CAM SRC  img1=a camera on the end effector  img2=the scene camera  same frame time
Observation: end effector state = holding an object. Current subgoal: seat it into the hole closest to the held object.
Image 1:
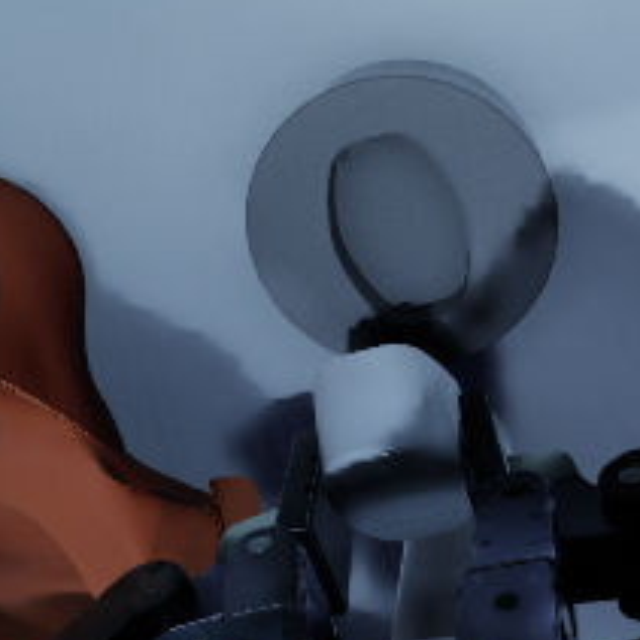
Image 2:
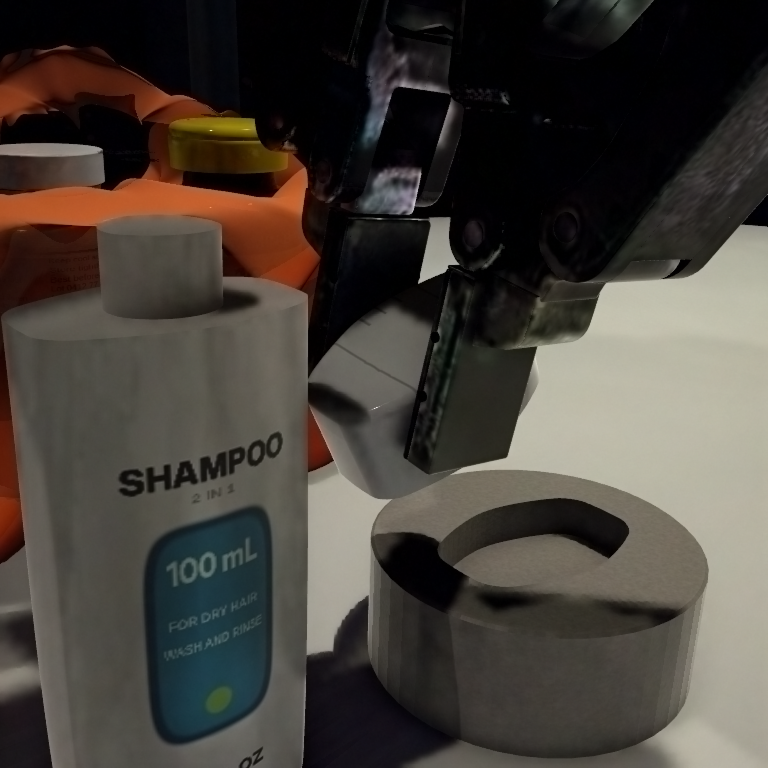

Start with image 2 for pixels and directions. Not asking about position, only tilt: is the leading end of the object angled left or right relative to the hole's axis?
Right
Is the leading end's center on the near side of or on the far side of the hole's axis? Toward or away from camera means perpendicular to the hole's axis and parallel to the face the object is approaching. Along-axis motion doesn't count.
Near side
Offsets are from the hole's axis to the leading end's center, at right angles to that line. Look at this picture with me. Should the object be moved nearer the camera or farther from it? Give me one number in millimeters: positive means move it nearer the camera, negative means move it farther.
-14.8 mm
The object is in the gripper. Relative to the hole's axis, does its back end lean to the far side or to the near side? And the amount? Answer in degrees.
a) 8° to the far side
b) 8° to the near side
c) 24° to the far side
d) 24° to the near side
d
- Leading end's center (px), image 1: [390, 408]
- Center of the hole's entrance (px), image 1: [399, 233]
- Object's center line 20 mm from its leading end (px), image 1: [403, 492]
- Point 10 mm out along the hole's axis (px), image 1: [395, 248]
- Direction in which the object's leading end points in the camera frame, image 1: [-0.13, -0.67, 0.73]
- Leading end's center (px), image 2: [439, 417]
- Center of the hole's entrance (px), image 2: [535, 538]
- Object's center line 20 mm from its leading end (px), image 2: [415, 345]
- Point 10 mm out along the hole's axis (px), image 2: [539, 499]
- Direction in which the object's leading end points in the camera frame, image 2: [0.27, 0.72, 0.64]
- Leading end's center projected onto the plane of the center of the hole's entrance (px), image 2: [431, 561]
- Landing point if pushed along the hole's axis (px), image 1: [403, 333]
